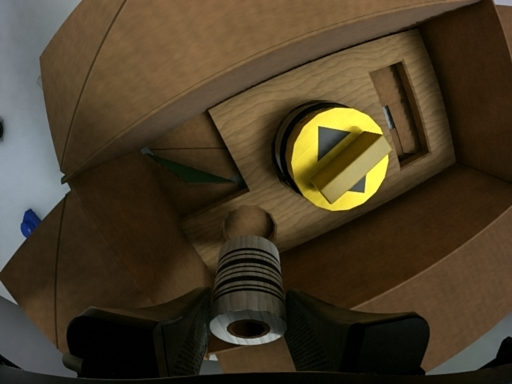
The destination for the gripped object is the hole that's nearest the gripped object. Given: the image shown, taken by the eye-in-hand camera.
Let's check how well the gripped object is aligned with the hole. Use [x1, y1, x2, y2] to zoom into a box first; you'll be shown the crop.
[150, 140, 370, 360]
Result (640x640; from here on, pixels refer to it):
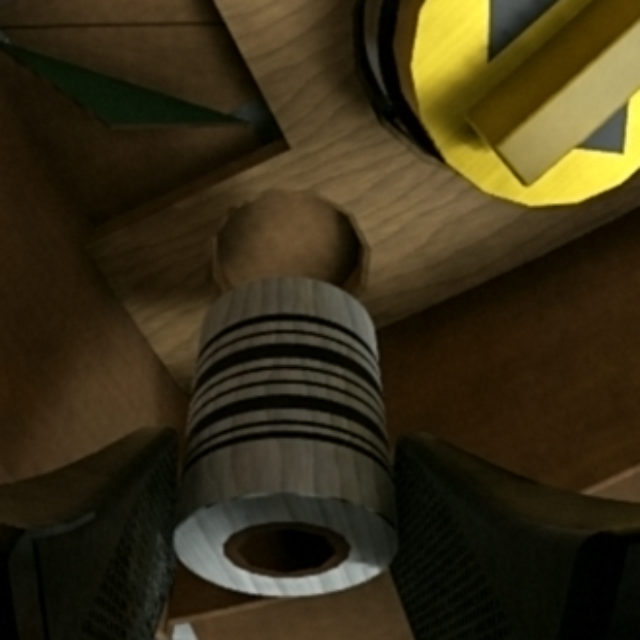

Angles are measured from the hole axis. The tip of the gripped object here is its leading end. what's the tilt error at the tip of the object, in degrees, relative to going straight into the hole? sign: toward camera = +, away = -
+11°

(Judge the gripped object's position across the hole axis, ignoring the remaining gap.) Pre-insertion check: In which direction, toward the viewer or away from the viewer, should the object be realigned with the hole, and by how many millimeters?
Away from the viewer, 2 mm

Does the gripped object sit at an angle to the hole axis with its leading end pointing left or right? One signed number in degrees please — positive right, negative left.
0
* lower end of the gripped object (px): [287, 341]
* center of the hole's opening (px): [288, 265]
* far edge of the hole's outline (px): [287, 333]
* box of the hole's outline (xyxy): [208, 191, 367, 332]
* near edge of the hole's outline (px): [289, 189]
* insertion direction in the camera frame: [-0.02, -0.31, 0.95]
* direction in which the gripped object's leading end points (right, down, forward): [-0.02, -0.50, 0.87]
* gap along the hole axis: 37 mm
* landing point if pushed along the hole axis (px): [288, 257]
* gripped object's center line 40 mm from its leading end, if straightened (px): [285, 488]
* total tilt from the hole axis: 11°
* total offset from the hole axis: 2 mm
